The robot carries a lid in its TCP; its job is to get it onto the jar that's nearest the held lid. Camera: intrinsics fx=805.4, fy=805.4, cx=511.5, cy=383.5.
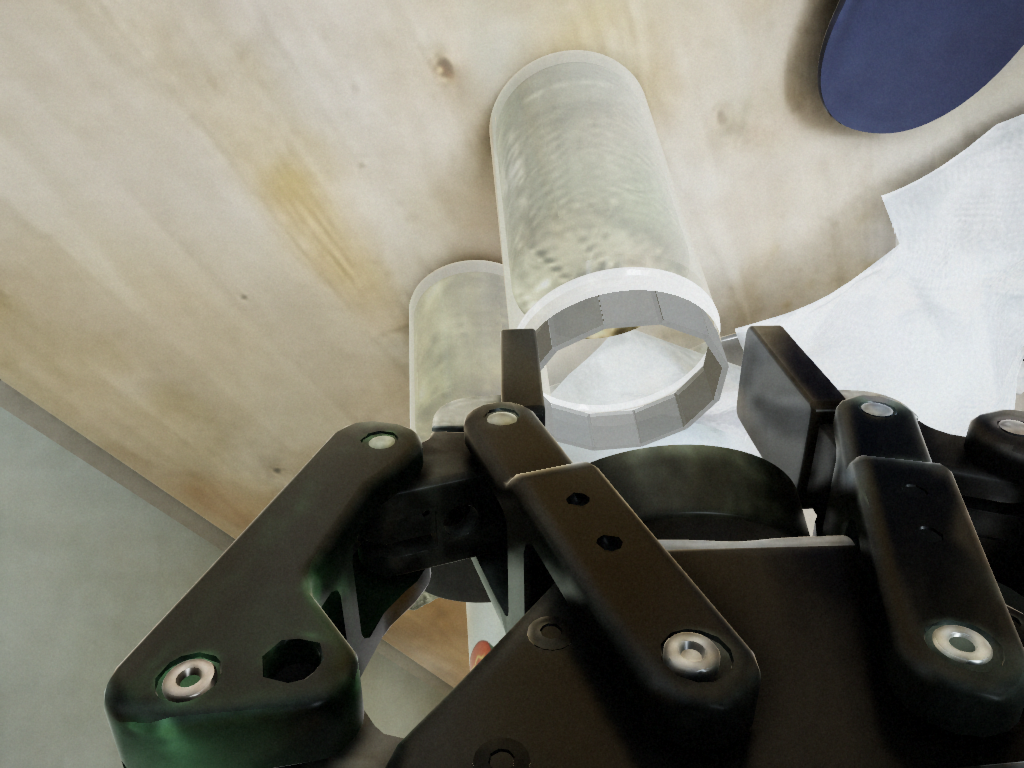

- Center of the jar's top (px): (624, 392)
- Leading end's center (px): (659, 521)
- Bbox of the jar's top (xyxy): [523, 321, 726, 451]
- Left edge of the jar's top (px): (524, 415)
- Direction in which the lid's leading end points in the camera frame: [-0.03, -0.77, 0.64]
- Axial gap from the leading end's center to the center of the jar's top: 33.0 mm
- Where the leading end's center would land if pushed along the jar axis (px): (627, 386)
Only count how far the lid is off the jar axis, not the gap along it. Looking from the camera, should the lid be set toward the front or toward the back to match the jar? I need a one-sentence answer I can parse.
It should be set toward the back.
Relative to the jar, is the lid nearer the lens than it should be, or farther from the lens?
Nearer
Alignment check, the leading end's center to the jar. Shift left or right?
Left
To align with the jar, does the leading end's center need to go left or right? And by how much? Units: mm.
Left, 0.9 mm
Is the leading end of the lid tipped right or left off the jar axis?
Right
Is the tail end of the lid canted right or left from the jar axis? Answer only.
Left
